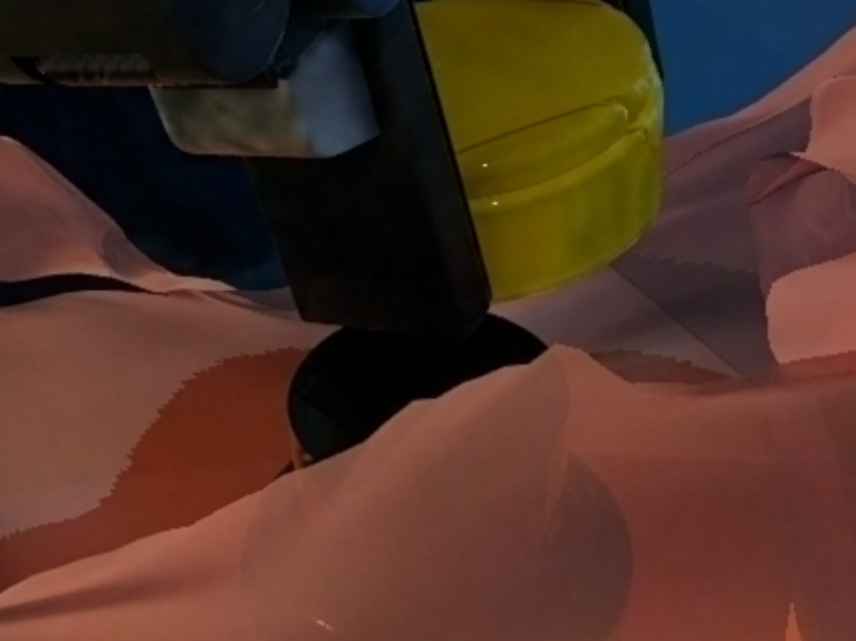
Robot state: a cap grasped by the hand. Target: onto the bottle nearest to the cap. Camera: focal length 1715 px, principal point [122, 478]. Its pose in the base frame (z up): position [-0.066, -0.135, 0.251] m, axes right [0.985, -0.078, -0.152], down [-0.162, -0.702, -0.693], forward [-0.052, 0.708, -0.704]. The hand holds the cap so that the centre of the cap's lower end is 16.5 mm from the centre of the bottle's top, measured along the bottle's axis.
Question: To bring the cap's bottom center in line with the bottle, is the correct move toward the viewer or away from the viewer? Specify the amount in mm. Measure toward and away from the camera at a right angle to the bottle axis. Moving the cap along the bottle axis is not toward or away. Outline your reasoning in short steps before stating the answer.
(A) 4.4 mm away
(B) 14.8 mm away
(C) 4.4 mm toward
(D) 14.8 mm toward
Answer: Bottom at [482, 201], bottle at [426, 395]
Gap along the axis ≈ 16.5 mm
Pushed straight on, it lands at [483, 310]
Its miss has a component of 83.1 px away from the viewer
Scale that way ≈ 5.6 px/mm
Offset = 83.1 / 5.6 = 14.8 mm
So: D
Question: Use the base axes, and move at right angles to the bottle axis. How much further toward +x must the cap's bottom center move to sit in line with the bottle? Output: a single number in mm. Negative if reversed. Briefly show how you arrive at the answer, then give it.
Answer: Move to the right ≈ -6.9 mm, along [0.98, -0.20, 0.00]
Move away from the viewer ≈ -14.8 mm, along [0.20, 0.98, 0.00]
x: -6.9 × 0.98 + -14.8 × 0.2 = -9.7 mm
So: -9.7
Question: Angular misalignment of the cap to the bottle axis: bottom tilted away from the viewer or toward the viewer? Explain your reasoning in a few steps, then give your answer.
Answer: If it were straight, the cap would be seen about 53° from end-on
It's seen about 57° from end-on
Its rear end leans 57 - 53 = 4° away from the viewer, so its bottom points toward the viewer
So: toward
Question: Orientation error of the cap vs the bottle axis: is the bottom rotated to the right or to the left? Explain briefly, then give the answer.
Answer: Bottom at [482, 201]
10 mm back along its center line: [472, 126]
If it were straight, that would be at [482, 128]
The difference has a component of 10.0 px to the left
At about 9.18 px/mm, that's 10.0 / 9.18 = 1.1 mm
Its rear end leans asin(1.1 / 10) = 6° that way, so its bottom points to the right
So: right
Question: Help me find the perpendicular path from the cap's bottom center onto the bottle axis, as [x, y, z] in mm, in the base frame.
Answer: [-9.7, -13.2, 0.0]
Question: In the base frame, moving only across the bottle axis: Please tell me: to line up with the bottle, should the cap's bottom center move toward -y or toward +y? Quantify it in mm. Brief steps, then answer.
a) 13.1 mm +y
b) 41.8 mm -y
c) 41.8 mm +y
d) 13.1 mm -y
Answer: Move to the right ≈ -6.9 mm, along [0.98, -0.20, 0.00]
Move away from the viewer ≈ -14.8 mm, along [0.20, 0.98, 0.00]
y: -6.9 × -0.2 + -14.8 × 0.98 = -13.1 mm
So: d
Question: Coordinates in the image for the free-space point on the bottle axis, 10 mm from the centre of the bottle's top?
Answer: [423, 331]
